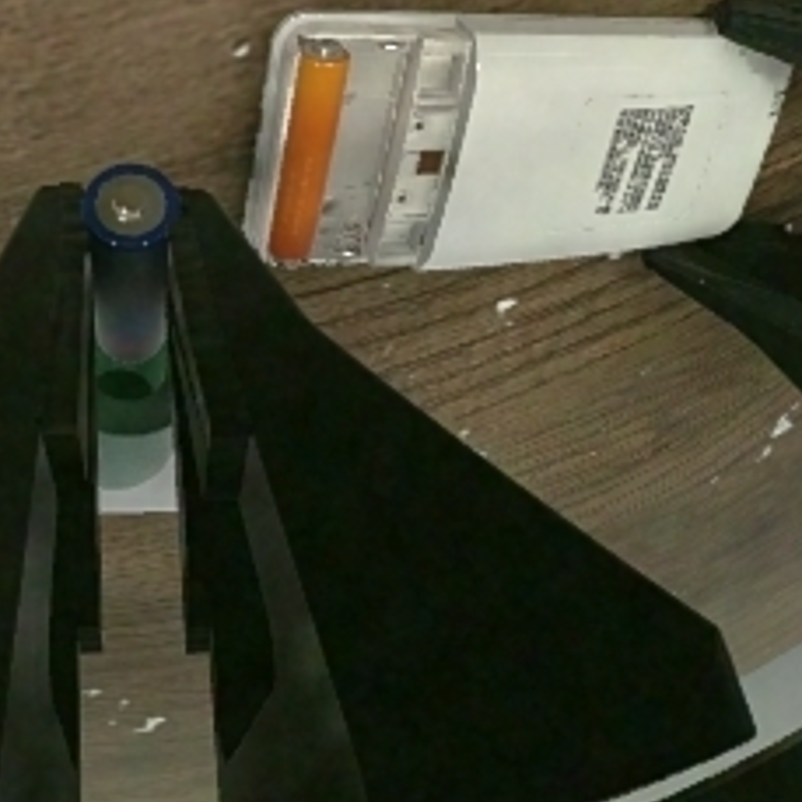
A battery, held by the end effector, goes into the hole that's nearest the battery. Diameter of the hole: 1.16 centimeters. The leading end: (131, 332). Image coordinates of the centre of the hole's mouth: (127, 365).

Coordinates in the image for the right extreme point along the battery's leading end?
(165, 337)
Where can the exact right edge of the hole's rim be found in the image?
(165, 372)
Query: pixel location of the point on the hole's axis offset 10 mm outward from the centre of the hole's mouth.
(132, 341)
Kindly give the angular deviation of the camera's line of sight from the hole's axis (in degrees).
21
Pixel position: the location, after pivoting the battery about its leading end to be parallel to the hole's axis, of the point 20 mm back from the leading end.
(142, 271)
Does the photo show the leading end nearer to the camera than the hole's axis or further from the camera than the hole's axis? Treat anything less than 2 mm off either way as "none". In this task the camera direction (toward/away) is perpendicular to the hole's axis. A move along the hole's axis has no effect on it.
further
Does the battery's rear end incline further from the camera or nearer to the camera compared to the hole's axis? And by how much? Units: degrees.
6 degrees nearer
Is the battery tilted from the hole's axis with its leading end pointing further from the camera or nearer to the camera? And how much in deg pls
6 degrees further
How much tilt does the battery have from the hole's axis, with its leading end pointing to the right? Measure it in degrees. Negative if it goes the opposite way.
3
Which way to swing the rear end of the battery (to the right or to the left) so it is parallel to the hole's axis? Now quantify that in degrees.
3 degrees right
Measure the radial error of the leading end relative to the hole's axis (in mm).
3
